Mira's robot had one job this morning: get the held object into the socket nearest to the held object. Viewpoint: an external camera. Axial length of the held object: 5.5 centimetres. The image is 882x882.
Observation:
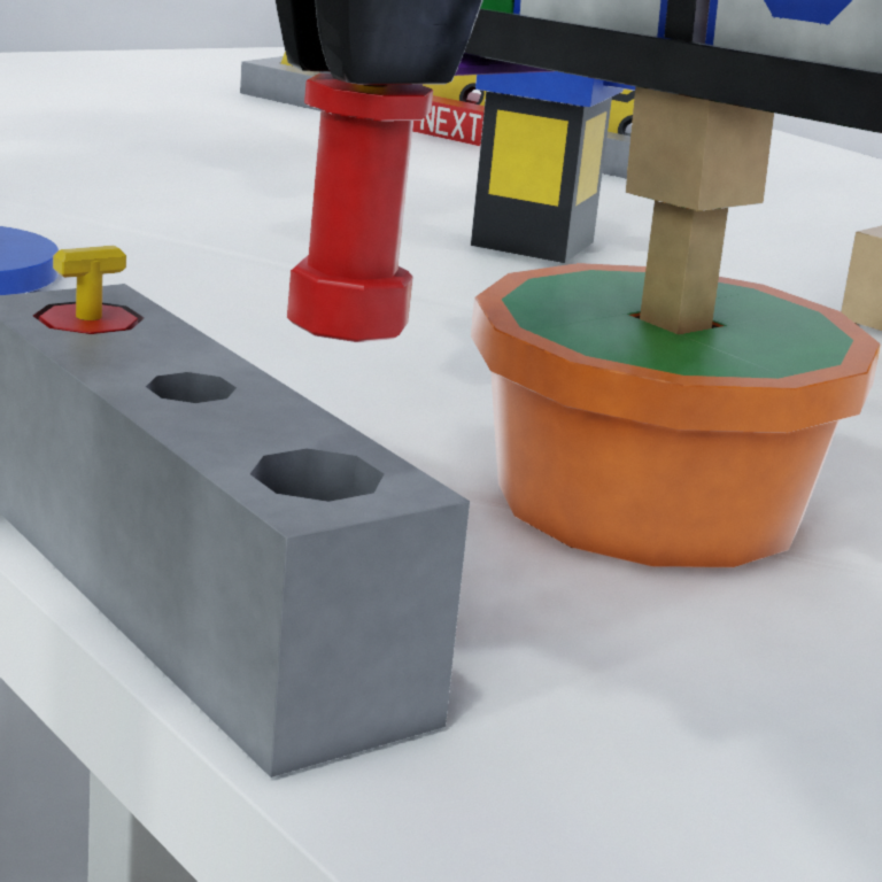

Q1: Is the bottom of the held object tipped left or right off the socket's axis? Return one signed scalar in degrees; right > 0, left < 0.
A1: -1
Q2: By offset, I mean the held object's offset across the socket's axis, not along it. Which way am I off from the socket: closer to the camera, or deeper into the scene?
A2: Deeper into the scene.
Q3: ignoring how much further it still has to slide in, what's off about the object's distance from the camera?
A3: it's too far
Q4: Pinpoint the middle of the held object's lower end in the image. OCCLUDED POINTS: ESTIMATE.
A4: (347, 325)
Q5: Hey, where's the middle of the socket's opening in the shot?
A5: (317, 474)
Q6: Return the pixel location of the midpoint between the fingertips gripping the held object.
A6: (376, 67)
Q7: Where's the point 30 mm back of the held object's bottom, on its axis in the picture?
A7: (364, 146)
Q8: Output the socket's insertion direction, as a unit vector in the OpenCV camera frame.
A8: [-0.09, 0.93, 0.36]
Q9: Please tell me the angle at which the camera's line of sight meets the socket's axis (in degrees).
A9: 67 degrees
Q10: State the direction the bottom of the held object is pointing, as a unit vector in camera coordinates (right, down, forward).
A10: [-0.11, 0.93, 0.34]
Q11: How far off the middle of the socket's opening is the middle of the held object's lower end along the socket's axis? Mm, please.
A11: 26.3 mm
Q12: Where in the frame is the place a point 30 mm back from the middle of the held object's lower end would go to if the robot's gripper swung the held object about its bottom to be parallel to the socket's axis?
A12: (361, 147)
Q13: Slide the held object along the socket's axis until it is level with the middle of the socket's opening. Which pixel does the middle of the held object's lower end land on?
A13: (336, 471)
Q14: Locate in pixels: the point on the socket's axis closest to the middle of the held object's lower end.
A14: (328, 327)
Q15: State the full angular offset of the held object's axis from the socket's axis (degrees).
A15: 2 degrees
